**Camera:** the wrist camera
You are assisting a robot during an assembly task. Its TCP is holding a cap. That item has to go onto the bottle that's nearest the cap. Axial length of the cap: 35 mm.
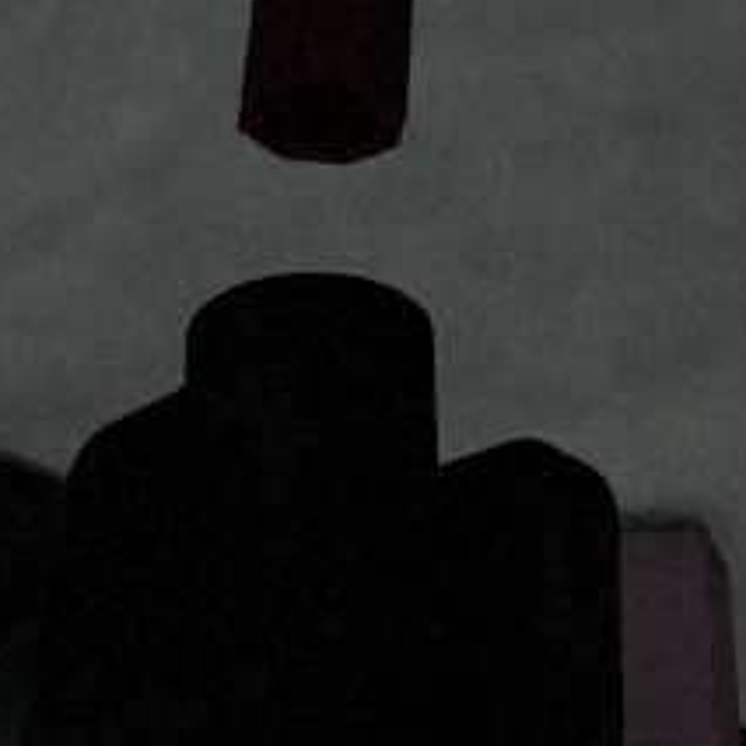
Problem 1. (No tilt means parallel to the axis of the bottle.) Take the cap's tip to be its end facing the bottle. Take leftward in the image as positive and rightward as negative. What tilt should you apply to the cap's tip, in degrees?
-4°
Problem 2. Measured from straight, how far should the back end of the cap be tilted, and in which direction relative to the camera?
2°, away from the camera
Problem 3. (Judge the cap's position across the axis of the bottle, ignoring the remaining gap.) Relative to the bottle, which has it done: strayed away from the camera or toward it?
away
